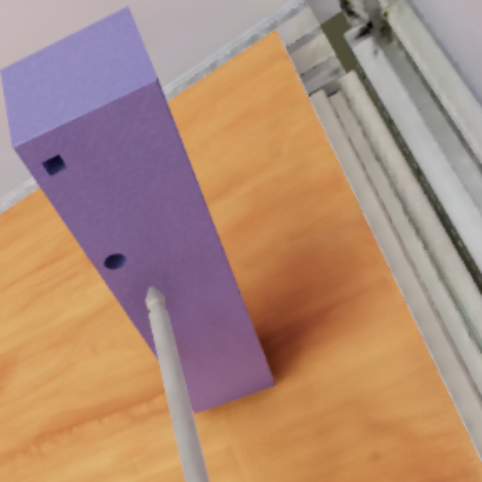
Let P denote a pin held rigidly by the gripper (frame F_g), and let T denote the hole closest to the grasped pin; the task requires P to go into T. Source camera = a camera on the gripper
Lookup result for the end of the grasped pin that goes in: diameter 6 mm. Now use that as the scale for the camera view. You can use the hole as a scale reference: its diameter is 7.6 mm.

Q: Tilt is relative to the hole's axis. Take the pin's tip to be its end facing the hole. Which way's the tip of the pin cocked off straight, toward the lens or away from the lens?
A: Away
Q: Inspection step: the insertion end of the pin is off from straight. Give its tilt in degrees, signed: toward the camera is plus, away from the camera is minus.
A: -7°
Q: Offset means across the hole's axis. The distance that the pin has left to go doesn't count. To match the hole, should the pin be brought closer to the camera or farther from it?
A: Closer
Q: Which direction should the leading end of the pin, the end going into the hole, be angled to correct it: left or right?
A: left
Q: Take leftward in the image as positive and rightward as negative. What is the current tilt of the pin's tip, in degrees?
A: -3°
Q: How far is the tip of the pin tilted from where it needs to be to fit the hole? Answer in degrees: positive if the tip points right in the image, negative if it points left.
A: +3°
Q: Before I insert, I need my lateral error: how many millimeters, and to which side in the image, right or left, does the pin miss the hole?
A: 9.3 mm, right
